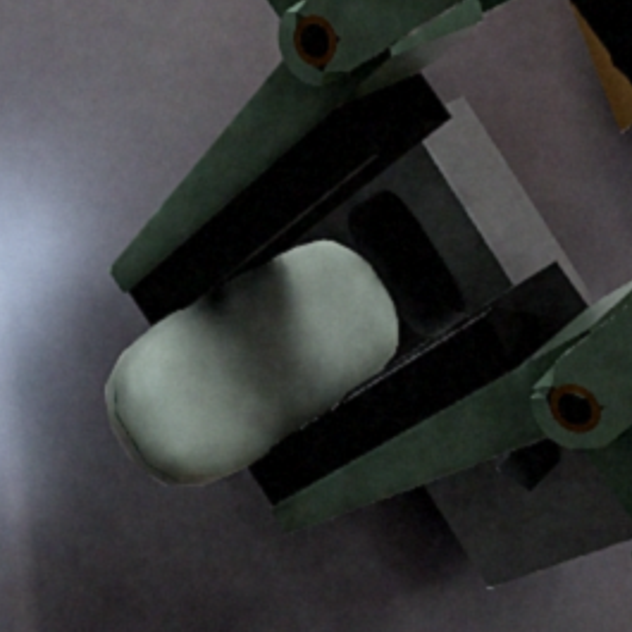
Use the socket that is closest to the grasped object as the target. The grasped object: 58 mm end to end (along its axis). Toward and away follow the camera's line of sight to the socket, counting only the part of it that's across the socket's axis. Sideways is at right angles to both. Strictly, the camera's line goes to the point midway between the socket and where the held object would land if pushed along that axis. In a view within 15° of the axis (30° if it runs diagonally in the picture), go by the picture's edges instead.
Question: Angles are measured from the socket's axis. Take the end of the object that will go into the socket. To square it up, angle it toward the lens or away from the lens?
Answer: Away from the lens
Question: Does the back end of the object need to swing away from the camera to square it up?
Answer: No
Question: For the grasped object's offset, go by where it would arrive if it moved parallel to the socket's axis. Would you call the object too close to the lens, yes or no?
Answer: No
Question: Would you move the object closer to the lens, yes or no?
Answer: Yes
